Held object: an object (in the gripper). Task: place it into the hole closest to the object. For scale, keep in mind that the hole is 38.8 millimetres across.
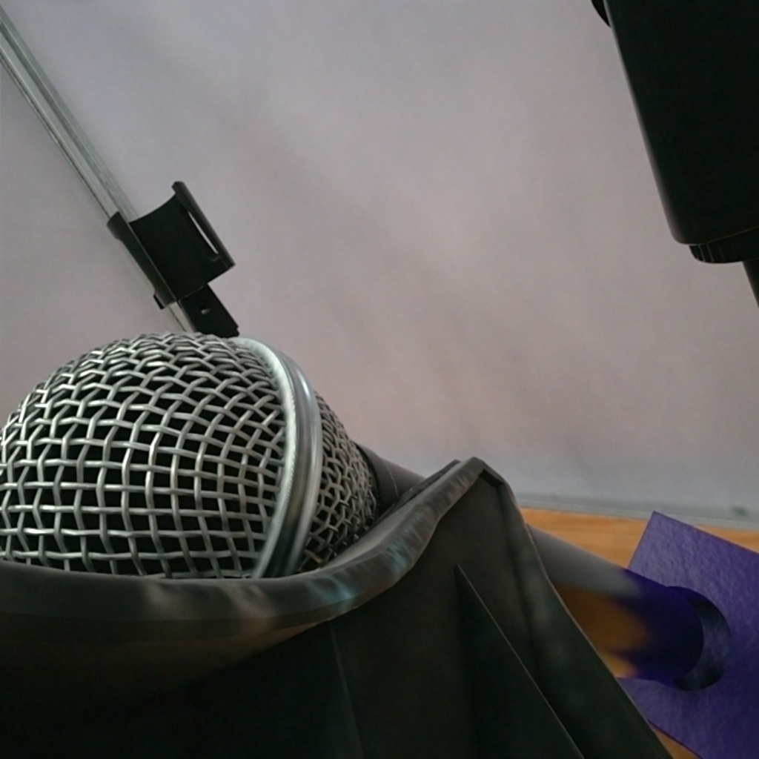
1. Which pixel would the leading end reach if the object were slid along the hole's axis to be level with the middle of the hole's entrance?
[668, 637]

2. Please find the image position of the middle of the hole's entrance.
[677, 636]

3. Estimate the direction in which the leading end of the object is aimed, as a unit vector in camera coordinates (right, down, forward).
[0.65, 0.38, 0.65]

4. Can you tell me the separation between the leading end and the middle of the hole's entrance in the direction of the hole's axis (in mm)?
16

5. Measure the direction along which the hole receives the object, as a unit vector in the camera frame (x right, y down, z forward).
[0.65, 0.44, 0.62]

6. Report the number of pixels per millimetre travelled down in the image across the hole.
2.5

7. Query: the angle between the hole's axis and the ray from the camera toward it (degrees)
18

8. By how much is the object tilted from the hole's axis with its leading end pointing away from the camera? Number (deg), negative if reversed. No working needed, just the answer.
2

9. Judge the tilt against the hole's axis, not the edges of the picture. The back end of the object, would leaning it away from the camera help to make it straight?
Yes

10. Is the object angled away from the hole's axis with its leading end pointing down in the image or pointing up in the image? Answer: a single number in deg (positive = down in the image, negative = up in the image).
-3

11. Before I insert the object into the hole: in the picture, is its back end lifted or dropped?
Dropped

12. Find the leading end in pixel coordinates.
[654, 630]

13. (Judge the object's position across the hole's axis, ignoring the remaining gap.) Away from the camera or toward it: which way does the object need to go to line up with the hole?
toward

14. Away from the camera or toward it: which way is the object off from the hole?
away

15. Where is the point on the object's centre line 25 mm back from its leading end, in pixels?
[631, 624]

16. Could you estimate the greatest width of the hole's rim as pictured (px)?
112

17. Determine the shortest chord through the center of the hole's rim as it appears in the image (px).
95

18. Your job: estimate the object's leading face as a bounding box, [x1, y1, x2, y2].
[608, 583, 704, 681]
